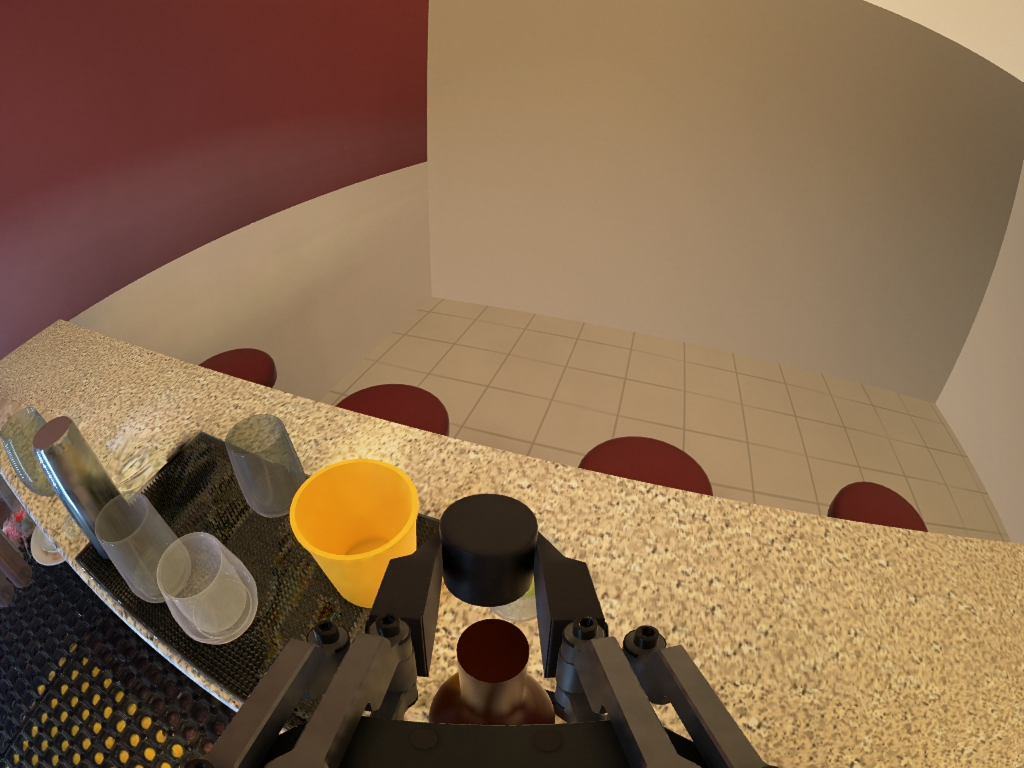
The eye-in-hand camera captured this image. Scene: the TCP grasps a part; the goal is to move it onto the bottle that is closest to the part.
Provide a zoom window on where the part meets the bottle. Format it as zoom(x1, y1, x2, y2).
zoom(360, 468, 660, 768)
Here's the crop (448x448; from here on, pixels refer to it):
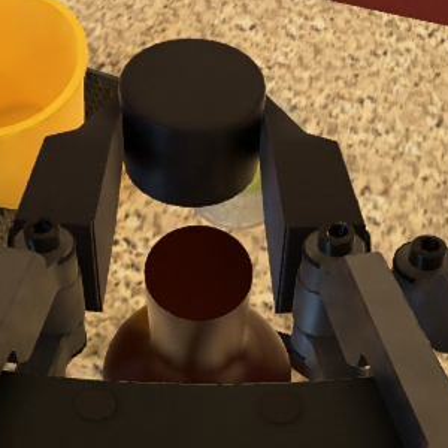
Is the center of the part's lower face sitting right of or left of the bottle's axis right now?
Left
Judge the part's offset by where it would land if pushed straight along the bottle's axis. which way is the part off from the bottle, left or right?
left
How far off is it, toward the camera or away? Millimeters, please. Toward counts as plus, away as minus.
-15 mm
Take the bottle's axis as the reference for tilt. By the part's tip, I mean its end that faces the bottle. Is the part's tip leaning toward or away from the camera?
It's leaning toward the camera.
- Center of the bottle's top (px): [198, 270]
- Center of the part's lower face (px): [191, 157]
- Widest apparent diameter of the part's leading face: 134 px
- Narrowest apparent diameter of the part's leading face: 94 px
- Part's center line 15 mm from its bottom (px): [191, 109]
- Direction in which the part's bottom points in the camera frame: [-0.04, 0.92, 0.38]
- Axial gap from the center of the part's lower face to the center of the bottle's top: 34 mm
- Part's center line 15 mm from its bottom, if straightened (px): [191, 120]
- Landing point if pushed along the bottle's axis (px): [191, 221]
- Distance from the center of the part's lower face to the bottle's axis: 15 mm
